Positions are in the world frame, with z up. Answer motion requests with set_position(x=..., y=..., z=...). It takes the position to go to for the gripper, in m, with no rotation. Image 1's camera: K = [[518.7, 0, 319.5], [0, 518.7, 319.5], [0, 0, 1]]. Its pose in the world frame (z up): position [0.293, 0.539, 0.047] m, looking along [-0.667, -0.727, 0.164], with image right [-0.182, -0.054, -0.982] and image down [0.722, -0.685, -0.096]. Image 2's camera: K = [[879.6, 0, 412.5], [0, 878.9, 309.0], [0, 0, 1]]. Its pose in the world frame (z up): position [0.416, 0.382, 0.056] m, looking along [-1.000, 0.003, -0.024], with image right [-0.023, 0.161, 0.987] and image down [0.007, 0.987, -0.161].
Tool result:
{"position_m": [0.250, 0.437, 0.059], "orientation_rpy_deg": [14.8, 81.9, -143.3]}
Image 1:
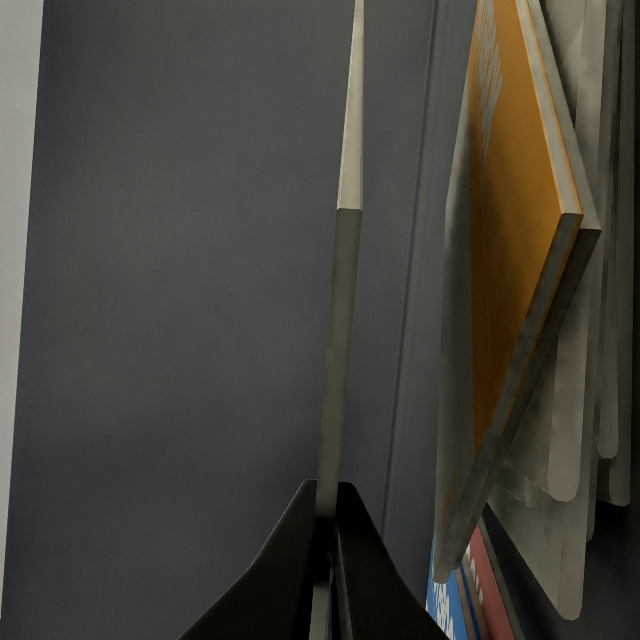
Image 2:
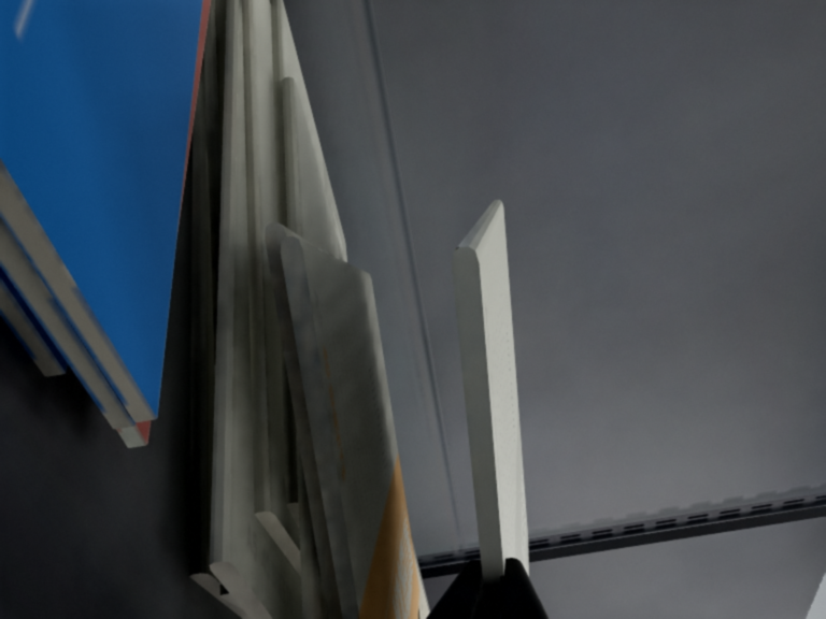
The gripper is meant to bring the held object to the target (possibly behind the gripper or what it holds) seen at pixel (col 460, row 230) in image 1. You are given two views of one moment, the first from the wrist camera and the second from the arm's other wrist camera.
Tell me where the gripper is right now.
[0.250, 0.437, 0.059]
